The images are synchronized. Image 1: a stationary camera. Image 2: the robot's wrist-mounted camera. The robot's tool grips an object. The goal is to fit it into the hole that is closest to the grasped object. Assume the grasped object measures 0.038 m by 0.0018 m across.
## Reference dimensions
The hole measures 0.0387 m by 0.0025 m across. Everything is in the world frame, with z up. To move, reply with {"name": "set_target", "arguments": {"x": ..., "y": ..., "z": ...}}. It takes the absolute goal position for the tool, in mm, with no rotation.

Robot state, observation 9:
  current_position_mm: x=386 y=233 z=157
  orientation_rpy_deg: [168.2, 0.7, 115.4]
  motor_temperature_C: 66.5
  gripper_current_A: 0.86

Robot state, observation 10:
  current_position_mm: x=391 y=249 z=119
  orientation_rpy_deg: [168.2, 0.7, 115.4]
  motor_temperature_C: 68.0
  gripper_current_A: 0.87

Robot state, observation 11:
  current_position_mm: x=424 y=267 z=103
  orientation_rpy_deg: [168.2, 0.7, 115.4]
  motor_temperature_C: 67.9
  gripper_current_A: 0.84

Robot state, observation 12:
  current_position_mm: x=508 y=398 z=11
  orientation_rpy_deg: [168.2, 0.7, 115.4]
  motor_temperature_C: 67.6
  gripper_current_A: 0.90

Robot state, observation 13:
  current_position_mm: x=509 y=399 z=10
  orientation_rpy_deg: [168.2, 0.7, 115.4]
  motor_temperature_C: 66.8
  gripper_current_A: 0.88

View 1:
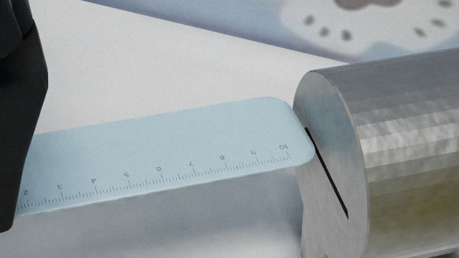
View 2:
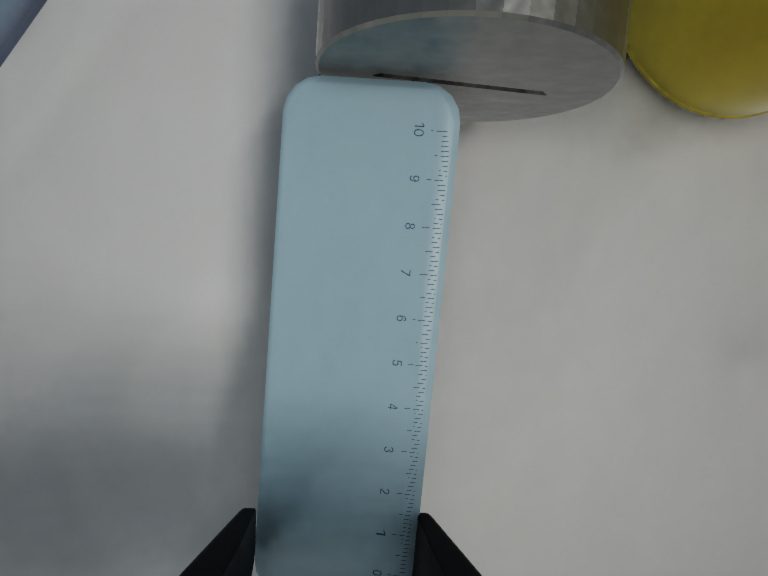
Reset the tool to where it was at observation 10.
{"name": "set_target", "arguments": {"x": 391, "y": 249, "z": 119}}
